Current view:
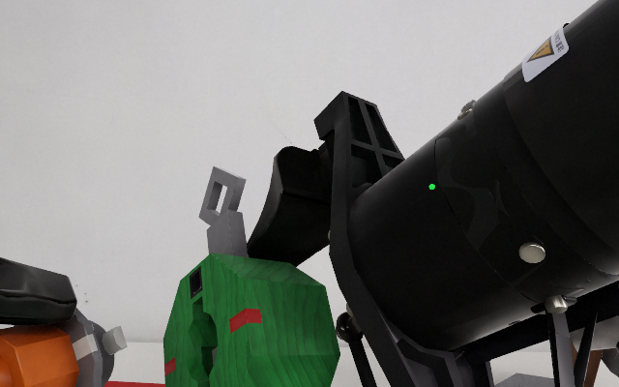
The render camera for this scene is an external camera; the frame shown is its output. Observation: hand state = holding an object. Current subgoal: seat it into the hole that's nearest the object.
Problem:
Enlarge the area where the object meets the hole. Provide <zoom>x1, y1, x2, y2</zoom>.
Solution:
<zoom>0, 57, 330, 387</zoom>
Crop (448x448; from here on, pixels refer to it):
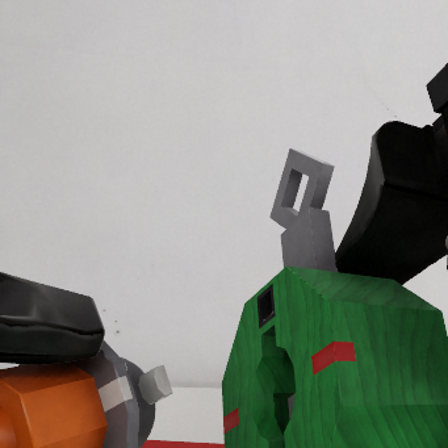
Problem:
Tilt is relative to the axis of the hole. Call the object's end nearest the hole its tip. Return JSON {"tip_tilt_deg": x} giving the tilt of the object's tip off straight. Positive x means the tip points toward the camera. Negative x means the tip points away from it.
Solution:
{"tip_tilt_deg": -23.5}
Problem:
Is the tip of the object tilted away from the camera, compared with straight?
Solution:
Yes
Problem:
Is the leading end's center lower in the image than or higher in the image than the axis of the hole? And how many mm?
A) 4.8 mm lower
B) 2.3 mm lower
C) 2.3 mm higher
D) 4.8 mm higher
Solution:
B
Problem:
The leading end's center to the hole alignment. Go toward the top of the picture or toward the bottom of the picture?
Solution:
up
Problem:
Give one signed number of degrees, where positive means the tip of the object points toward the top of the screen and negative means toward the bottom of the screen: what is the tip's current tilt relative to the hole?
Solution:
12.2
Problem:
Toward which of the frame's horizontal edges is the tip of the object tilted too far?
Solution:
Toward the top edge
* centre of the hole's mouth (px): [273, 392]
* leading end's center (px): [124, 404]
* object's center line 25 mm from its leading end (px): [23, 434]
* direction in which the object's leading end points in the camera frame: [0.44, 0.06, 0.90]
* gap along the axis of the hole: 39.8 mm
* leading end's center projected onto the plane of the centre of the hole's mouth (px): [273, 401]
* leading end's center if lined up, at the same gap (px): [125, 394]
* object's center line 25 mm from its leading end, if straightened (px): [5, 407]
